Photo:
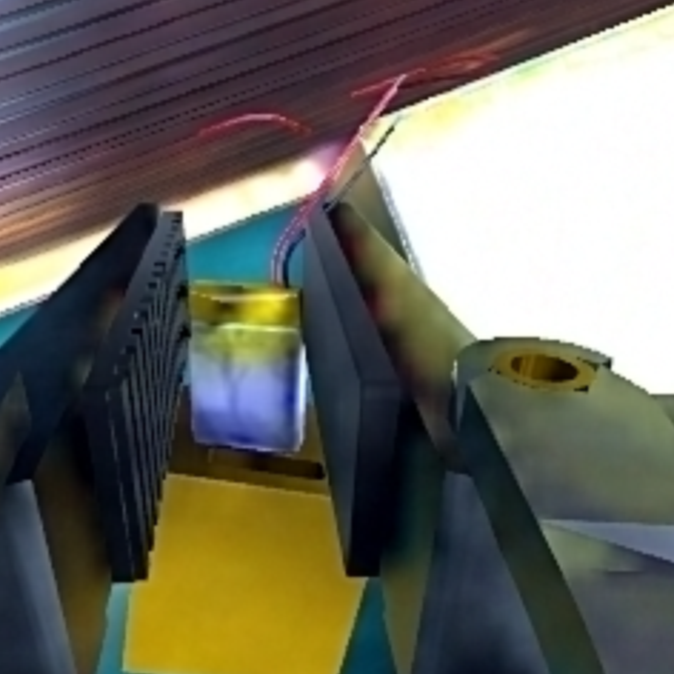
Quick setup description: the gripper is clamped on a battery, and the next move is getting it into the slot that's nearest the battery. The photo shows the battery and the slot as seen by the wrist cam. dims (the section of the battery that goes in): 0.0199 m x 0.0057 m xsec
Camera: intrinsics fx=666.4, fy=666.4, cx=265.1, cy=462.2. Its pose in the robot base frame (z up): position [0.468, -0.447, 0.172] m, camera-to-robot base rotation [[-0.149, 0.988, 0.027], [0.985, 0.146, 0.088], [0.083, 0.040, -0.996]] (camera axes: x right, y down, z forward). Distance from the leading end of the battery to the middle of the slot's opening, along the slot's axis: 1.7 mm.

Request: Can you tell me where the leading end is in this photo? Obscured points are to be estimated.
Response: [248, 443]
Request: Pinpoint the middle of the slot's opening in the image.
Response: [266, 463]
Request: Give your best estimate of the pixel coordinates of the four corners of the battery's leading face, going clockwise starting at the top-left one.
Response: [201, 432], [304, 442], [298, 456], [192, 444]
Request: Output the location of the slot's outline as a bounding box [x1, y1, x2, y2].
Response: [206, 445, 326, 481]
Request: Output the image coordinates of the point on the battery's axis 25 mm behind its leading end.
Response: [245, 309]
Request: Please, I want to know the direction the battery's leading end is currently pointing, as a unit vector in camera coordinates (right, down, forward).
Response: [0.01, 0.88, 0.48]
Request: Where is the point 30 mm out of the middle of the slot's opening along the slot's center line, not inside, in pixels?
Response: [298, 300]
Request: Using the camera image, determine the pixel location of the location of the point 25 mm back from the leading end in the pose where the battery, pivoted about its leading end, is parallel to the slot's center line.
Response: [271, 310]
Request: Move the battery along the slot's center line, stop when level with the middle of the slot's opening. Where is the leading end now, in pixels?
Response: [246, 451]
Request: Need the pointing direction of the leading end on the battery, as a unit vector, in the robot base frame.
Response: [0.88, 0.18, -0.44]
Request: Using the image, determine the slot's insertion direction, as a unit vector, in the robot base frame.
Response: [0.90, 0.00, -0.43]
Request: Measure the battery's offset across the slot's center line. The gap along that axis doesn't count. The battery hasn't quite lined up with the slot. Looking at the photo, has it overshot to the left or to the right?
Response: It has overshot to the left.
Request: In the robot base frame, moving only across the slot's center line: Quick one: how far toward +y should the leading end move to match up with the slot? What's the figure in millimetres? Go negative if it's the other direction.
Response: 3.7
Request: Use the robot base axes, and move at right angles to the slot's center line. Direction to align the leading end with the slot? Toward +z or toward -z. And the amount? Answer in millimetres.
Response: 3.2 mm +z
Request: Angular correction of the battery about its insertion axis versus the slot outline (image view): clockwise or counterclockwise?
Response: counterclockwise
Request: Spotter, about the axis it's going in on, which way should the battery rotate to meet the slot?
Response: Counterclockwise
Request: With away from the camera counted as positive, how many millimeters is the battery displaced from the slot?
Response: 3.2 mm
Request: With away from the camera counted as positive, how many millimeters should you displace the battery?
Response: -3.2 mm
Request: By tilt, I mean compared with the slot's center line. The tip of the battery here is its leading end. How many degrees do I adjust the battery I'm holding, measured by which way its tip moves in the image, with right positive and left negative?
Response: -10°
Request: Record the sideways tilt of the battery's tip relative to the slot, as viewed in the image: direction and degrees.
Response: Right, 10°
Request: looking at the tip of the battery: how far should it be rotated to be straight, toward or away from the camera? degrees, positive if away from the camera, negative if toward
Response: -2°
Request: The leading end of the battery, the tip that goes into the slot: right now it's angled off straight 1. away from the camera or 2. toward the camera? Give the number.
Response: 1
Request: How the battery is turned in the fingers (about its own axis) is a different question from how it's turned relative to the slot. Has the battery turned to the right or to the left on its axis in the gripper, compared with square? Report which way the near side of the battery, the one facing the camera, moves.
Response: Left
